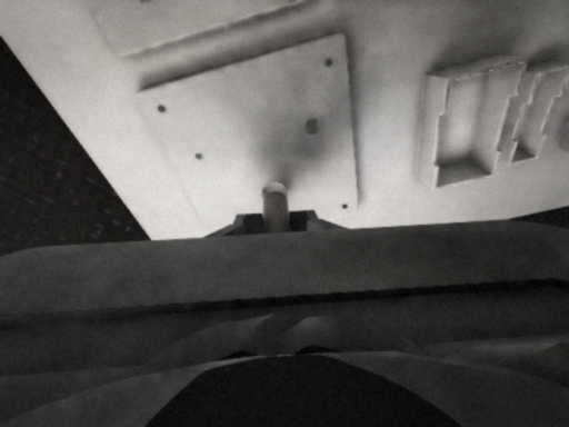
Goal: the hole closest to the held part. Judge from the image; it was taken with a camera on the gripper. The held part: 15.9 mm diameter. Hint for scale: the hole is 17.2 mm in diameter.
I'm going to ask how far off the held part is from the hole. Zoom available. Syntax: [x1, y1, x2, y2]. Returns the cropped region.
[200, 120, 320, 240]
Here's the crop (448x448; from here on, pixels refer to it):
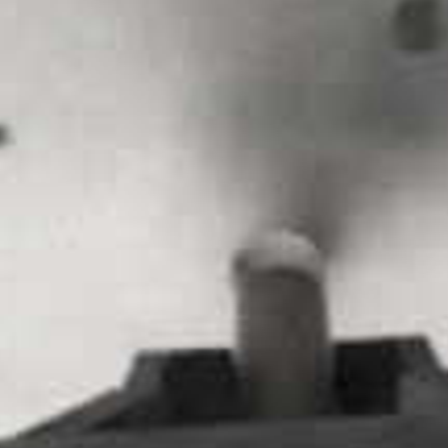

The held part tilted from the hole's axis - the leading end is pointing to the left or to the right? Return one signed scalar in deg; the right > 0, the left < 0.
1

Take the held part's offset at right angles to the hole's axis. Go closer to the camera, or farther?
Closer.

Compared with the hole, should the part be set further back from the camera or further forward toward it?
Further forward

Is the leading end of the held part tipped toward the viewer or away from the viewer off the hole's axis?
toward

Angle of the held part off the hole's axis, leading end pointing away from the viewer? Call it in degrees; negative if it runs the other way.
-2

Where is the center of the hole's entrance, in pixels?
(279, 275)

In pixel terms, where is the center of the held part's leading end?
(281, 302)

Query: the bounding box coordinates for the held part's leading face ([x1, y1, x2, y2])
[235, 263, 326, 338]

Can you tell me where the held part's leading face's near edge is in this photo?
(277, 263)

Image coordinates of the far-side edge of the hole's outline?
(282, 315)

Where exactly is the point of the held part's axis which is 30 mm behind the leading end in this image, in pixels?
(287, 415)

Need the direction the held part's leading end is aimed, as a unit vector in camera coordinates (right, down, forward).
[-0.06, -0.60, 0.80]

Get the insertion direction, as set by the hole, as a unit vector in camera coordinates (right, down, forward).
[-0.07, -0.57, 0.82]

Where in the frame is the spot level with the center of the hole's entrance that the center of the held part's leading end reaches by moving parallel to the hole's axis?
(279, 283)

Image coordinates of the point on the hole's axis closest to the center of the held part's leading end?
(280, 294)
